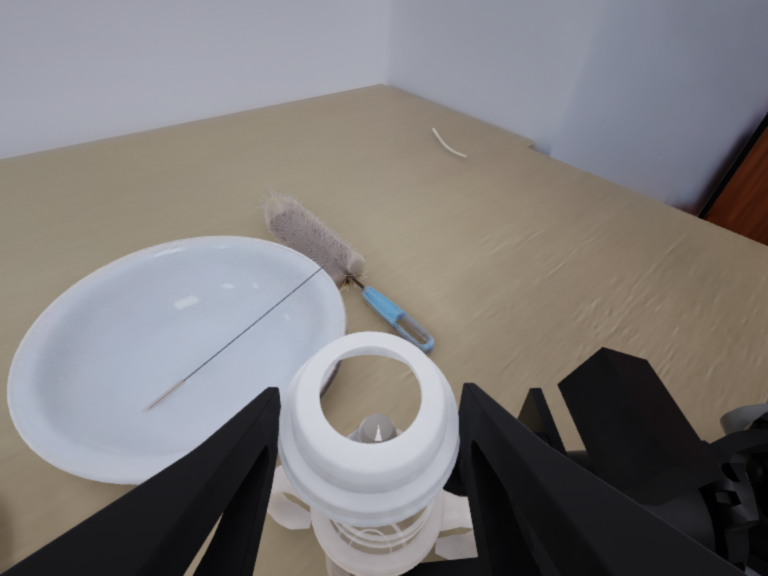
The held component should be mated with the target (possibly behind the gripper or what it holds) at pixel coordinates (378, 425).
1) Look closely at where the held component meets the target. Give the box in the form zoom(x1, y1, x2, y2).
zoom(220, 270, 510, 560)
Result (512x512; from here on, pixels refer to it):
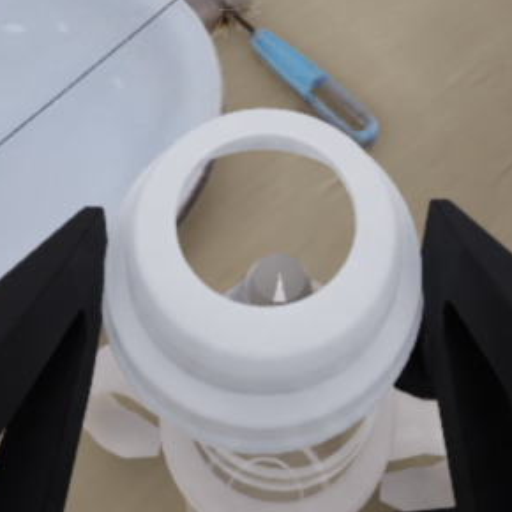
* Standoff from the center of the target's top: 10.4 mm

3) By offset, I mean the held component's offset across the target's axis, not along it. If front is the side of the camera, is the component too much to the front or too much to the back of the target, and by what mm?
Too much to the front, 5.9 mm.

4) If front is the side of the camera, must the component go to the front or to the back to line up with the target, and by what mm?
To the back, 5.9 mm.

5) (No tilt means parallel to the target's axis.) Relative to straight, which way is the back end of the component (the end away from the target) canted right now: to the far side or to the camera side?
Camera side

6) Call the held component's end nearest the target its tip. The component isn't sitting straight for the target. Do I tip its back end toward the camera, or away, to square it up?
Away
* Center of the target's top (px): (280, 274)
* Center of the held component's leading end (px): (263, 274)
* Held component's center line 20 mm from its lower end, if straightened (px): (268, 204)
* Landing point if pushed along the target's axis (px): (261, 304)

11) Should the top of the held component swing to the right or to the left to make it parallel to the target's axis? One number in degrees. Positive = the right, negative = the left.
0
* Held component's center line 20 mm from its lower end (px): (266, 224)
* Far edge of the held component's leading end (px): (277, 137)

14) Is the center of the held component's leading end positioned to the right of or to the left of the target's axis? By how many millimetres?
Left, 2.8 mm

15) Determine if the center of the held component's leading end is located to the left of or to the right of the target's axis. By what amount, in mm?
Left, 2.8 mm
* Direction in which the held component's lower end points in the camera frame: [-0.05, 0.62, 0.78]
